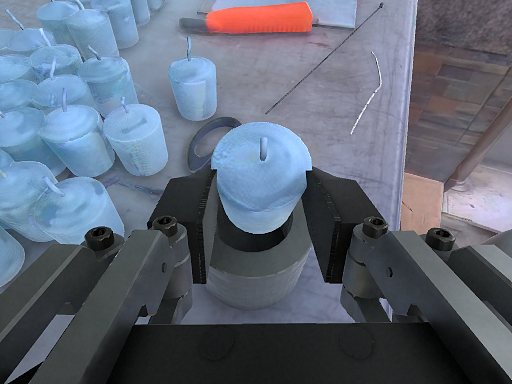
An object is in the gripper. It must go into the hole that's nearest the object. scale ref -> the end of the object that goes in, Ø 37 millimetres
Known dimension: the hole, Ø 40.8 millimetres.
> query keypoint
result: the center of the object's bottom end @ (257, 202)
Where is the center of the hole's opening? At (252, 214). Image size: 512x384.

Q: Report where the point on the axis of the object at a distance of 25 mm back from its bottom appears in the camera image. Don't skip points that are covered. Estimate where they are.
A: (260, 180)

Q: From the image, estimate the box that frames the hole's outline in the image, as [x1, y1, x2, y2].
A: [210, 181, 293, 252]

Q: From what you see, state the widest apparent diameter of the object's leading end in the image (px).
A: 67

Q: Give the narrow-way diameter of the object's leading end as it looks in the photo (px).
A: 62

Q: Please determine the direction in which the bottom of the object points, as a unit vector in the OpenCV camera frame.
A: [-0.03, 0.39, 0.92]

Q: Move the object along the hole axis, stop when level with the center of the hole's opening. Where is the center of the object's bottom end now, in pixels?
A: (257, 206)

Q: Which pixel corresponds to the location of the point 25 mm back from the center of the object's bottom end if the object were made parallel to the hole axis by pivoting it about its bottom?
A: (260, 170)

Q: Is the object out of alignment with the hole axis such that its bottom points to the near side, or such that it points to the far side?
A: Far side

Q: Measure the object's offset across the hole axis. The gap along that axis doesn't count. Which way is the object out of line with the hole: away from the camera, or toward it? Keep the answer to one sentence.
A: It is out of line away from the camera.

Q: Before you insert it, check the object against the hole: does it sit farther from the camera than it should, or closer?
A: Farther
